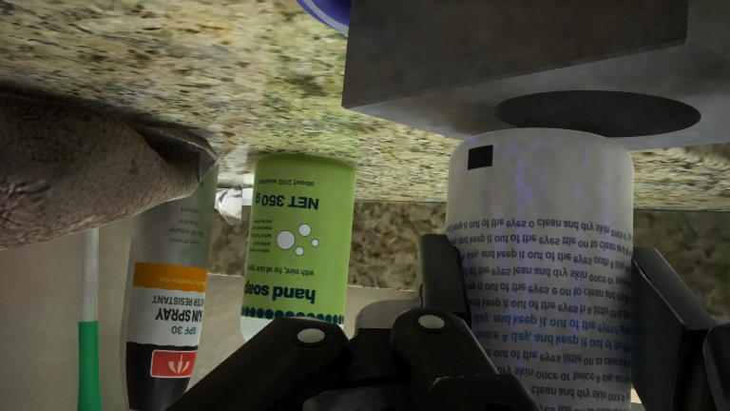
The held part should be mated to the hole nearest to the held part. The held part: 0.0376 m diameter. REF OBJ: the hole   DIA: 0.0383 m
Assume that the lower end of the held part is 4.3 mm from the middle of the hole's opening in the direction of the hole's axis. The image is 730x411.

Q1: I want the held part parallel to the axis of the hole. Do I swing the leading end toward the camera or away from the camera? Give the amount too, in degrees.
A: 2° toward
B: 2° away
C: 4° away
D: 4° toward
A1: D
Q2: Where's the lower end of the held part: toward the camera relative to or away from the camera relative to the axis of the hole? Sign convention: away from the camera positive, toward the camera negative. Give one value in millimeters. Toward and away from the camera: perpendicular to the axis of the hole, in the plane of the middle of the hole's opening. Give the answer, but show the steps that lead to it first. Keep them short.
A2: Leading end at (539, 148), hole at (593, 116)
Gap along the axis ≈ 4.3 mm
Pushed straight in, it lands at (541, 128)
Its miss has a component of 14.2 px away from the camera
Scale that way ≈ 1.11 px/mm
Offset = 14.2 / 1.11 = 12.8 mm
So: +12.8
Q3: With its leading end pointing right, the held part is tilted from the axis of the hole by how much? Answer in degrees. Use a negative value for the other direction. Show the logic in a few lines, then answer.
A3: Leading end at (539, 148)
30 mm back along its center line: (534, 291)
If it were straight, that would be at (529, 292)
The difference has a component of 5.1 px right
At about 5.0 px/mm, that's 5.1 / 5.0 = 1.0 mm
Its rear end leans asin(1.0 / 30) = 2° that way, so its leading end points left
So: -2
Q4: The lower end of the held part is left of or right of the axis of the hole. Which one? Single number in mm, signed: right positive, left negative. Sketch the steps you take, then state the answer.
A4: Leading end at (539, 148), hole at (593, 116)
Gap along the axis ≈ 4.3 mm
Pushed straight in, it lands at (541, 128)
Its miss has a component of 51.6 px left
Scale that way ≈ 5.11 px/mm
Offset = 51.6 / 5.11 = 10.1 mm
So: -10.1
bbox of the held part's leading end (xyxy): [454, 123, 628, 169]
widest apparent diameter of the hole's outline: 207 px
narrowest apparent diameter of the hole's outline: 47 px
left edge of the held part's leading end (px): (455, 147)
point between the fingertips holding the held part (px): (530, 279)
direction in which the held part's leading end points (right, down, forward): [0.07, -0.98, 0.19]
